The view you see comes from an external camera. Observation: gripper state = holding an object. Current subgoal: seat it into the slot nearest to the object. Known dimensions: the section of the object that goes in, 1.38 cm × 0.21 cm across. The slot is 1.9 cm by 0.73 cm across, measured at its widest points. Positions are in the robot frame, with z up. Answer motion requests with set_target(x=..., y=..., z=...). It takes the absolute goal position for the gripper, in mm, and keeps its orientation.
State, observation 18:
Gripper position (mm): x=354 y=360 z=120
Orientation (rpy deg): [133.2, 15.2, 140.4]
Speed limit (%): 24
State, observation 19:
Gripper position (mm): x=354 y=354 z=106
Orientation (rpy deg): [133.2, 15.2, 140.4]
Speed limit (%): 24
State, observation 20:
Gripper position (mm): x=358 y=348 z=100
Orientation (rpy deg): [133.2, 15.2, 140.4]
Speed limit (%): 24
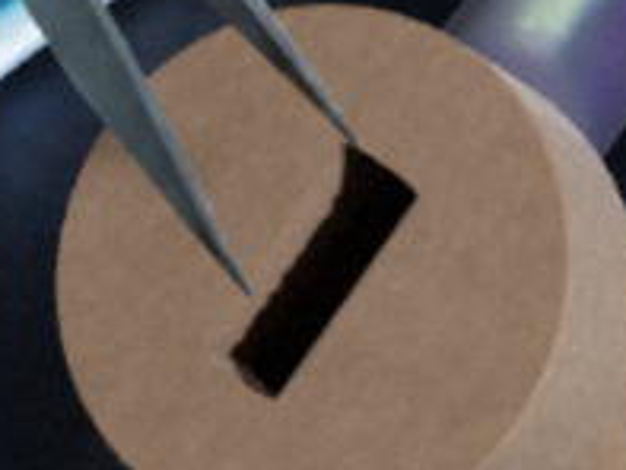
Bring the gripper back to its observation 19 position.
set_target(x=354, y=354, z=106)
